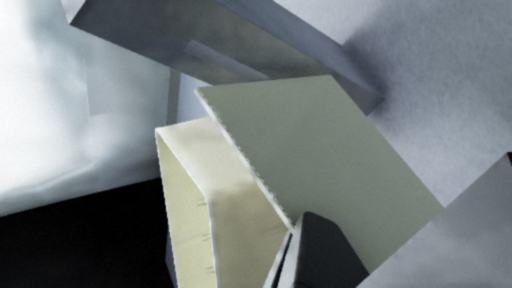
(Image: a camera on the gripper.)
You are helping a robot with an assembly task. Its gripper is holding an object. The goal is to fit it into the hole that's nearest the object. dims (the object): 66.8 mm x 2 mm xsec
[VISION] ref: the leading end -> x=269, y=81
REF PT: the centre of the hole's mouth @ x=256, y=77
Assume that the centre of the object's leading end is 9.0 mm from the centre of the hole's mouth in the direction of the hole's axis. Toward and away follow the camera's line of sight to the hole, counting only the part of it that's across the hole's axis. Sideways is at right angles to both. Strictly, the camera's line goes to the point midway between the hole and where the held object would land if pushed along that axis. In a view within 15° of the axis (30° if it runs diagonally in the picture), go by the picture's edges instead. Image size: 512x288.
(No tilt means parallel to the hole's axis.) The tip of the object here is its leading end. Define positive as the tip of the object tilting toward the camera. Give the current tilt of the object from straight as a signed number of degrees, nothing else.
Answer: 12
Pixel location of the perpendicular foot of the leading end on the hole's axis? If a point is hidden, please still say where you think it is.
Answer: x=266, y=93
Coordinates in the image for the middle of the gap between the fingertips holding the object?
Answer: x=314, y=228
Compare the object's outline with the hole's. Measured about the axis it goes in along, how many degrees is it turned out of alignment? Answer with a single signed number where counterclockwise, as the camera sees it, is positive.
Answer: +18 degrees
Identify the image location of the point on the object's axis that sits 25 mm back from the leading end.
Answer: x=309, y=133
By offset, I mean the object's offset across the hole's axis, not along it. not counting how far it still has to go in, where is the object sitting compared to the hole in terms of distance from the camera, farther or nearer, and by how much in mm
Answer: nearer, 4.9 mm
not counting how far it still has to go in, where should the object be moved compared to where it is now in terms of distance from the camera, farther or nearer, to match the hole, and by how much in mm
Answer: farther, 4.9 mm
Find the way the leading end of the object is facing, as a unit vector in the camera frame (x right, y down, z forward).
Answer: [-0.53, -0.74, 0.41]
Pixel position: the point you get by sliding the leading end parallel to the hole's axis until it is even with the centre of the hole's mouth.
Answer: x=259, y=65
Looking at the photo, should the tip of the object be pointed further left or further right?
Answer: It should be pointed further right.
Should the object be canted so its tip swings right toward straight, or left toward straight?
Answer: Right
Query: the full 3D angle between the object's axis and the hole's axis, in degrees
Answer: 13
